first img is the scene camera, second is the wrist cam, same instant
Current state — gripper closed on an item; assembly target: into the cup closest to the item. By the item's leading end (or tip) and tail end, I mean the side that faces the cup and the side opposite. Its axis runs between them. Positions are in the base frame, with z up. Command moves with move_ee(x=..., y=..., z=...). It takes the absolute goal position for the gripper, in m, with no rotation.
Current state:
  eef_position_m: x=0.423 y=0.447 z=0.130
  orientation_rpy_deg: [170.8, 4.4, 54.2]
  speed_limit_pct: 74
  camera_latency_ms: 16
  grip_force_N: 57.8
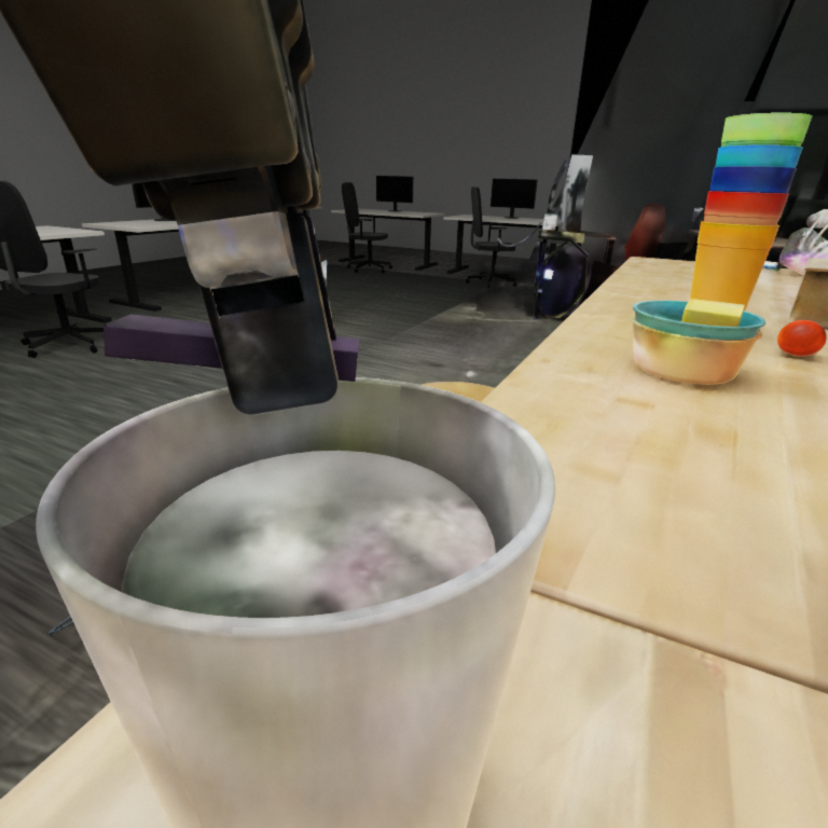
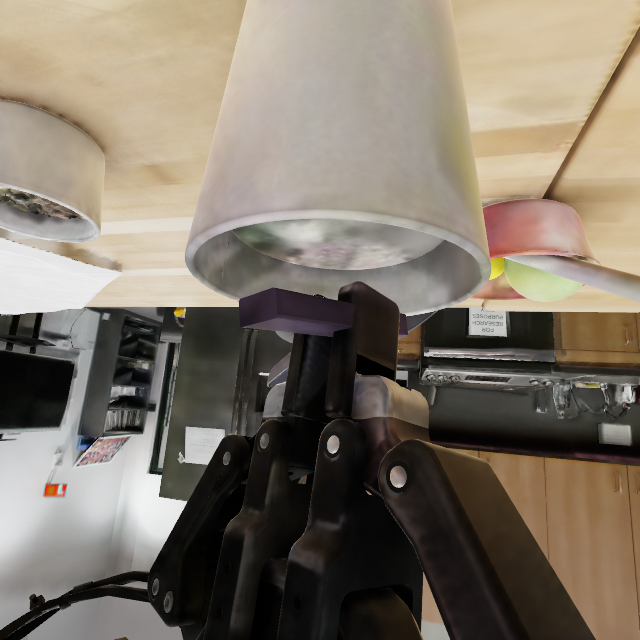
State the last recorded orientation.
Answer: [170.8, 4.4, 54.2]

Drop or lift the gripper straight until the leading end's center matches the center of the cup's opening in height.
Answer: move_ee(x=0.423, y=0.447, z=0.115)
